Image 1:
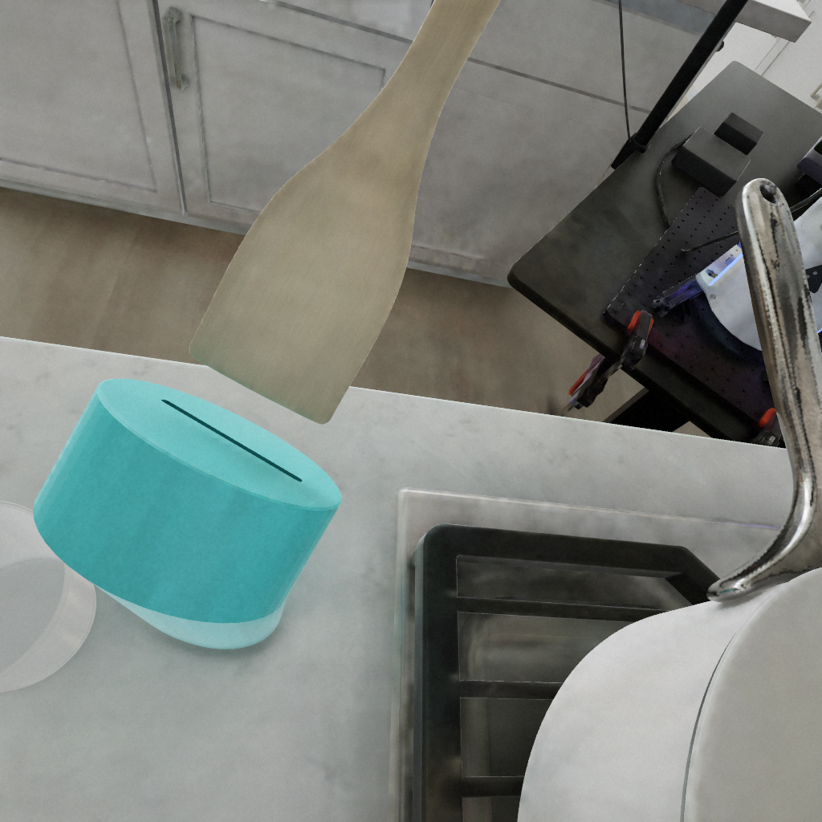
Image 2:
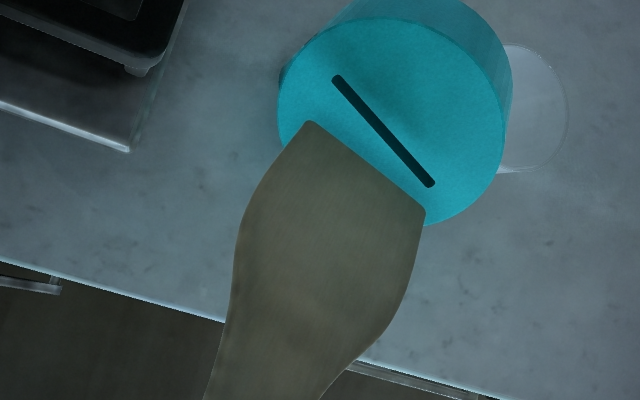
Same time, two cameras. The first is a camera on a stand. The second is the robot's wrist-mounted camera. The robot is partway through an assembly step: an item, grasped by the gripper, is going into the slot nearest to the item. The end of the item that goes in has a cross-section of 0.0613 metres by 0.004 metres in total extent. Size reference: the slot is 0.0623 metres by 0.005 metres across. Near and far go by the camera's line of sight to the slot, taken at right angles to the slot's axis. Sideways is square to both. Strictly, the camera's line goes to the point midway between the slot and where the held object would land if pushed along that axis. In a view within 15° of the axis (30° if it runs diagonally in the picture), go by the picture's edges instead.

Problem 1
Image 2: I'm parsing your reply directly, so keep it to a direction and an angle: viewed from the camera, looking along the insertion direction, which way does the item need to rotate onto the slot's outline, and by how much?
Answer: clockwise 10.2°
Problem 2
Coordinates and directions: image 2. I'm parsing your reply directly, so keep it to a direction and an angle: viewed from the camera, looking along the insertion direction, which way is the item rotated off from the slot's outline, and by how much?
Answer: counterclockwise 10.2°
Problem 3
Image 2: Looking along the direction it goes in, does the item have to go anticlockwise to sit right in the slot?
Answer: No
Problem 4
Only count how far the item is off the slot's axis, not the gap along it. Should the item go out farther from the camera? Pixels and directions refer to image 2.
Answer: No
